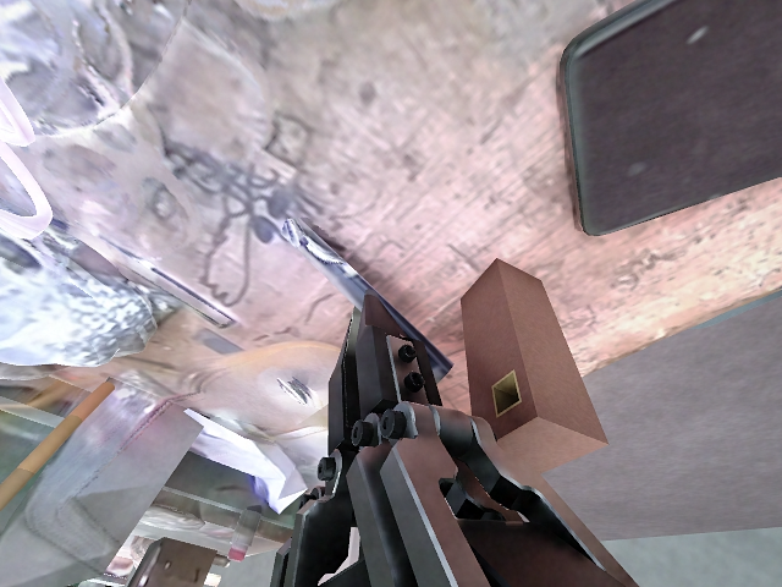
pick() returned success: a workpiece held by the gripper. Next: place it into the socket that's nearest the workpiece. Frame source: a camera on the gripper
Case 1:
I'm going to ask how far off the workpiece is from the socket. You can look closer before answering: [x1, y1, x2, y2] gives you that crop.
[430, 290, 580, 440]
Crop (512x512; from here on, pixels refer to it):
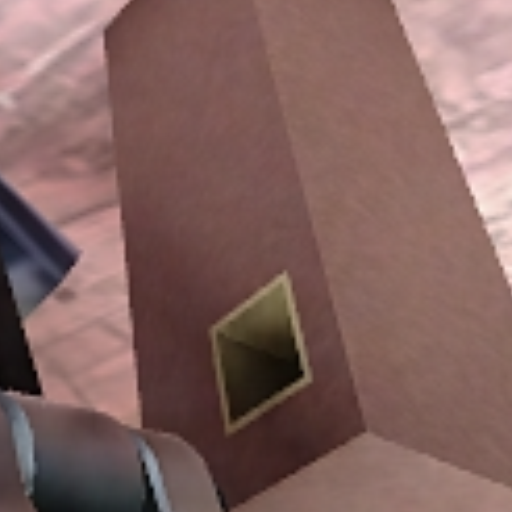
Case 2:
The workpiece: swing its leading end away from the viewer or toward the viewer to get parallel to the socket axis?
Away
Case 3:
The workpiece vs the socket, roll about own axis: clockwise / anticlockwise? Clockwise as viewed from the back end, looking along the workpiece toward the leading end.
Anticlockwise
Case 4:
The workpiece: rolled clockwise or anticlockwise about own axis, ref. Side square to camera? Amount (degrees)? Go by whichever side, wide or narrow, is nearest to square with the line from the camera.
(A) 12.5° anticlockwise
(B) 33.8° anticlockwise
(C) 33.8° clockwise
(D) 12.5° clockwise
C
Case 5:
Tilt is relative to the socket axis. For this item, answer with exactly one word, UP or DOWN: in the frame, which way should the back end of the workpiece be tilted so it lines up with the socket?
DOWN
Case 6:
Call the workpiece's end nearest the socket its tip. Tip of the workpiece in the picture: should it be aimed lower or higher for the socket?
higher
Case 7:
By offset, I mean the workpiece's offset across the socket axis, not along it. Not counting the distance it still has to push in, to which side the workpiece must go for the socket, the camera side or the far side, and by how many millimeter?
To the camera side, 17 mm.
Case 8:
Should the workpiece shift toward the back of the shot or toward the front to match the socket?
Toward the front
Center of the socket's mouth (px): (256,352)
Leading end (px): (52,288)
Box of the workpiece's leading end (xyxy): [20, 253, 83, 324]
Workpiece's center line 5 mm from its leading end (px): (20,257)
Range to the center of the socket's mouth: 12.8 cm
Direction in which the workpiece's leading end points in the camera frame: [0.72, 0.67, -0.21]
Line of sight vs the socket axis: 53.5°
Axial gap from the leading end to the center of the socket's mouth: 16 mm
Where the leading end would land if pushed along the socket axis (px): (168,334)
